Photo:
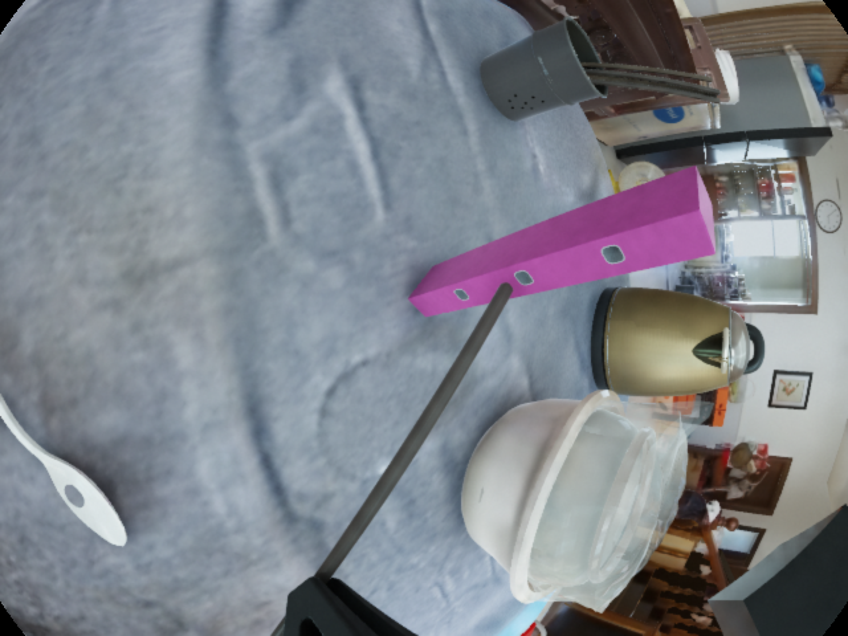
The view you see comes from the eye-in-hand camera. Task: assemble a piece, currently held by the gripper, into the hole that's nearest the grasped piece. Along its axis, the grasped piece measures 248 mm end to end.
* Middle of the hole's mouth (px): (523, 278)
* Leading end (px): (507, 286)
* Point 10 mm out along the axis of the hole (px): (515, 293)
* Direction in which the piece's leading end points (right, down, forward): [0.52, -0.74, 0.43]
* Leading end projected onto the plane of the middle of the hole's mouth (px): (513, 275)
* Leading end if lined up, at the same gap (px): (517, 289)

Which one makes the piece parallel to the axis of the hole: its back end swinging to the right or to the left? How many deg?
Left, 1°

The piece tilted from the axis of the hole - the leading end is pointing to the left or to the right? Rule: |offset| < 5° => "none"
none

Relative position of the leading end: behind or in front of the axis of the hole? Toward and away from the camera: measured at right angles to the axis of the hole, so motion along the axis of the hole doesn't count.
Behind

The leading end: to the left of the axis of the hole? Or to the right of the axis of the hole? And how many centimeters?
Left, 0.45 cm

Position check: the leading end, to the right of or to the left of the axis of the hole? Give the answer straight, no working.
Left
